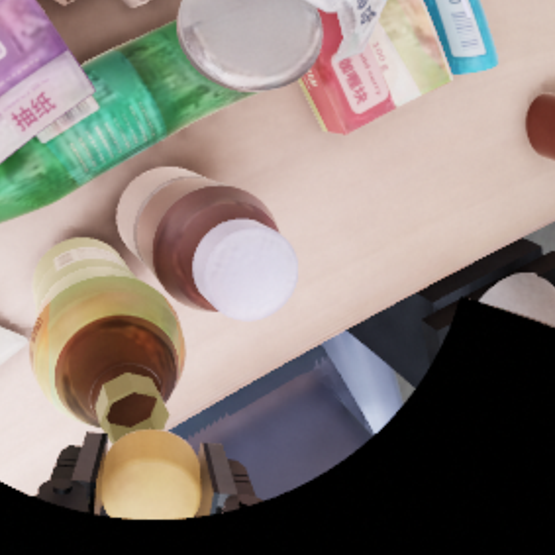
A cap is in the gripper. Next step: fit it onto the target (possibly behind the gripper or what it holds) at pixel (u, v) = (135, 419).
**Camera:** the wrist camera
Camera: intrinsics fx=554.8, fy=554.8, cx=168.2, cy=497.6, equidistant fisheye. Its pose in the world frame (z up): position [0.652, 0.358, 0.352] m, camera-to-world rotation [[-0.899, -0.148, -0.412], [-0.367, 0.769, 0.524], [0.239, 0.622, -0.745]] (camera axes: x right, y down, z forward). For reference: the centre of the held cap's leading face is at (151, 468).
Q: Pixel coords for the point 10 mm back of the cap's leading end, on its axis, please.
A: (150, 487)

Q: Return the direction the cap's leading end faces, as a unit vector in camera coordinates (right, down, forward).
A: [-0.01, -0.63, 0.78]

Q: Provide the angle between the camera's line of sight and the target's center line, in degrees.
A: 33

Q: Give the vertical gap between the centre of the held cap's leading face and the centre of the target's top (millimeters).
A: 28

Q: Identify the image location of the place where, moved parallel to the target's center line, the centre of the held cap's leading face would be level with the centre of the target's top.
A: (134, 423)

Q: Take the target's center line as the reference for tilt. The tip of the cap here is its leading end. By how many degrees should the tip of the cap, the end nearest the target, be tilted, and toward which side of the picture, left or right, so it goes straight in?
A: 13° to the left

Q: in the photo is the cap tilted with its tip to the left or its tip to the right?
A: right

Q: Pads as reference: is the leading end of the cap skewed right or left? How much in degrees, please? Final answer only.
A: 1° left

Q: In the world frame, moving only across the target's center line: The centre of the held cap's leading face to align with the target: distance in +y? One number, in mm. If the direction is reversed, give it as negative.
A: -2

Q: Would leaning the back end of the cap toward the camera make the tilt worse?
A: Yes

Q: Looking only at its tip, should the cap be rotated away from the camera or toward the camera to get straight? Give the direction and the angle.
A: Toward the camera, 4°

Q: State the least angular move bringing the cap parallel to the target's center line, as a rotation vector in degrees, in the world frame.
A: [4, -12, 0]

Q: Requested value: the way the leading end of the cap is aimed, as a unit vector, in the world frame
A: [-0.22, -0.07, -0.97]

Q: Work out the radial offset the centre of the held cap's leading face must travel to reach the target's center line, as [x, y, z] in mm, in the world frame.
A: [0.5, -1.6, 0.0]

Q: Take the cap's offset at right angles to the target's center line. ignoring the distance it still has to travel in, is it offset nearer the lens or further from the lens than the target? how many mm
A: further from the lens, 2 mm

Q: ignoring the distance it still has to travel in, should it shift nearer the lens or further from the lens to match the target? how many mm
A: nearer the lens, 2 mm
